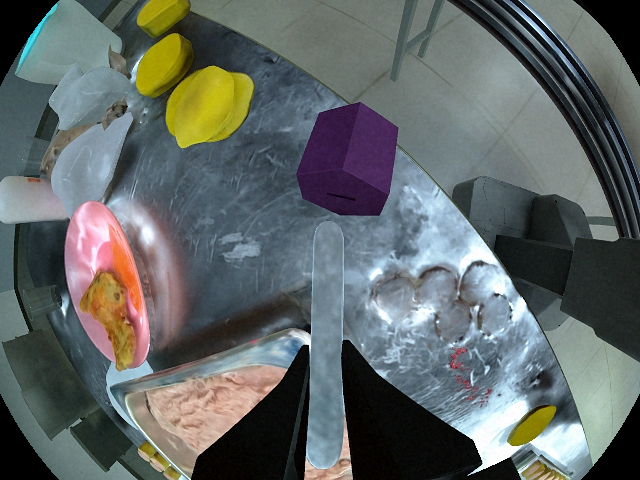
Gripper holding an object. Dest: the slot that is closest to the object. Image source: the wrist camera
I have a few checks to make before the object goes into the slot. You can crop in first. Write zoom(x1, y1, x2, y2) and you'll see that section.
zoom(220, 180, 420, 380)
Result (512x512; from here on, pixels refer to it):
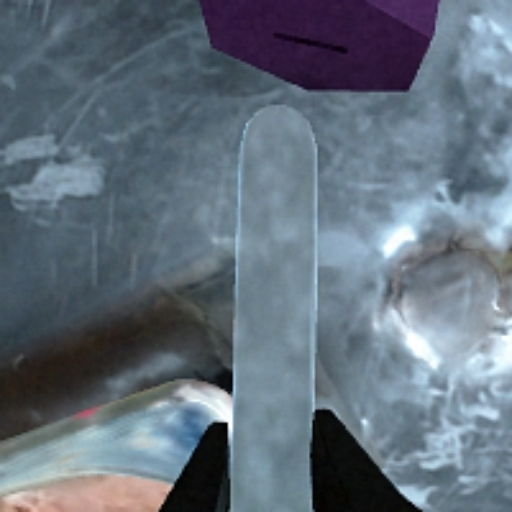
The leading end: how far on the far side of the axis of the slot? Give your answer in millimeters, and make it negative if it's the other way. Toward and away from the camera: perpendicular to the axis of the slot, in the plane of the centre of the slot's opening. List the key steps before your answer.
Leading end at (278, 105), slot at (310, 42)
Gap along the axis ≈ 17.2 mm
Pushed straight in, it lands at (298, 34)
Its miss has a component of 4.9 px nearer to the camera
Scale that way ≈ 2.02 px/mm
Offset = 4.9 / 2.02 = 2.4 mm
Answer: -2.4
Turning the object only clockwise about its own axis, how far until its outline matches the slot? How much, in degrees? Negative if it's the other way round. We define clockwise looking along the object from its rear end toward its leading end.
-1
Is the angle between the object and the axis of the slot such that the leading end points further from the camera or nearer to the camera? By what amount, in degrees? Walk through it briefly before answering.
If it were straight, the object would be seen about 70° from end-on
It's seen about 67° from end-on
Its rear end leans 70 - 67 = 3° nearer to the camera, so its leading end points further from the camera
Answer: 3 degrees further
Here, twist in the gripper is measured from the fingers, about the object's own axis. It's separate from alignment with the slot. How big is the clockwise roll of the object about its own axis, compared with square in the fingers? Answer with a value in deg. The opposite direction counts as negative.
-2
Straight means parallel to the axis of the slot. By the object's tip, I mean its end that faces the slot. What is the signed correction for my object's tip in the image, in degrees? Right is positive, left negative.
13°
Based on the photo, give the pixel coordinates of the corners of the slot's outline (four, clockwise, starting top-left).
(272, 31), (348, 48), (347, 53), (272, 37)
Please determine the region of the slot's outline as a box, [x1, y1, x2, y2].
[272, 31, 348, 53]
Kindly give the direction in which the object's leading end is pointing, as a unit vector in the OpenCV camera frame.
[0.03, -0.95, 0.31]
